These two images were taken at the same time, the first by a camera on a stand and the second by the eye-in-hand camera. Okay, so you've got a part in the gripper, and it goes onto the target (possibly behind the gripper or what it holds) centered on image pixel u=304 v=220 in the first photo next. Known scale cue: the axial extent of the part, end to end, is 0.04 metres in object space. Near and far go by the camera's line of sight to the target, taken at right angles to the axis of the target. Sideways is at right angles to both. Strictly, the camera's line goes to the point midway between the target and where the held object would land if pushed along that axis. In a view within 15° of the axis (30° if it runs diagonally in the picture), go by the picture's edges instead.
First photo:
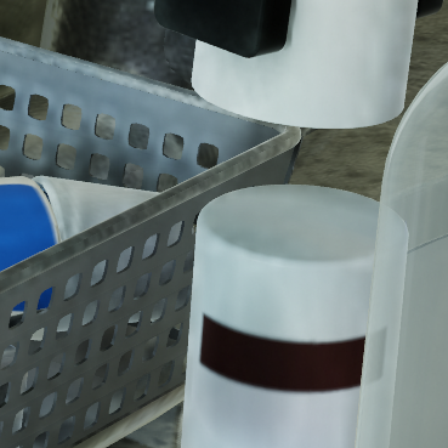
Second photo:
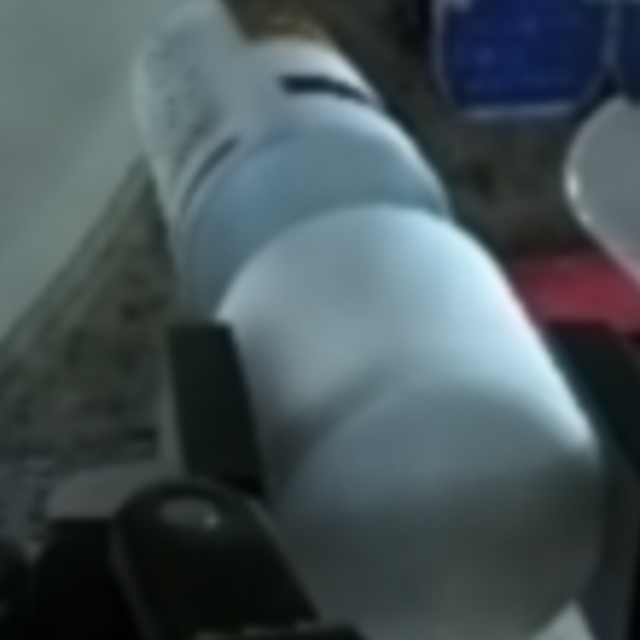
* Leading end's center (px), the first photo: [297, 94]
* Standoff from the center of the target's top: 21.3 mm

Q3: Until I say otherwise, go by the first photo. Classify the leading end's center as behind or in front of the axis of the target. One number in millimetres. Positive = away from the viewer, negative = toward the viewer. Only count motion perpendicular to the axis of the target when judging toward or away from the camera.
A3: +0.4
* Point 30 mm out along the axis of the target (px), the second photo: [368, 361]
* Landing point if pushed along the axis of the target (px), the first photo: [287, 218]
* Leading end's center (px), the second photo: [363, 346]
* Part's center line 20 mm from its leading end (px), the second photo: [392, 429]

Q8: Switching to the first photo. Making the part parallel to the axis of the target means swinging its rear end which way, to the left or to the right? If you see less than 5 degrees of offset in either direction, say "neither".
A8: neither

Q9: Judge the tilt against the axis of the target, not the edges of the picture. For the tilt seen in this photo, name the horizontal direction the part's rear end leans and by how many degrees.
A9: Right, 2°
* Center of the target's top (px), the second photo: [317, 256]
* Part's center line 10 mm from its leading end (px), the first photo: [305, 34]

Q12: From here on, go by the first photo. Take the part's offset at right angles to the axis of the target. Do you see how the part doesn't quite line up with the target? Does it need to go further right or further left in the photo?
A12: It needs to go further right.

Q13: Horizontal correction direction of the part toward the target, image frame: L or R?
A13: R
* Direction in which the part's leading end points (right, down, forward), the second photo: [-0.02, -0.38, 0.93]
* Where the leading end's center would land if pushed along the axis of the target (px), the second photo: [328, 274]

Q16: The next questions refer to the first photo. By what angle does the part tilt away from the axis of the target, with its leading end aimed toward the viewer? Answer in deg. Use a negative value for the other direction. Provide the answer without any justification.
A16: +2

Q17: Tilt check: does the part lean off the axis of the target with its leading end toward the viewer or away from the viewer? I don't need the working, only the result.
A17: Toward
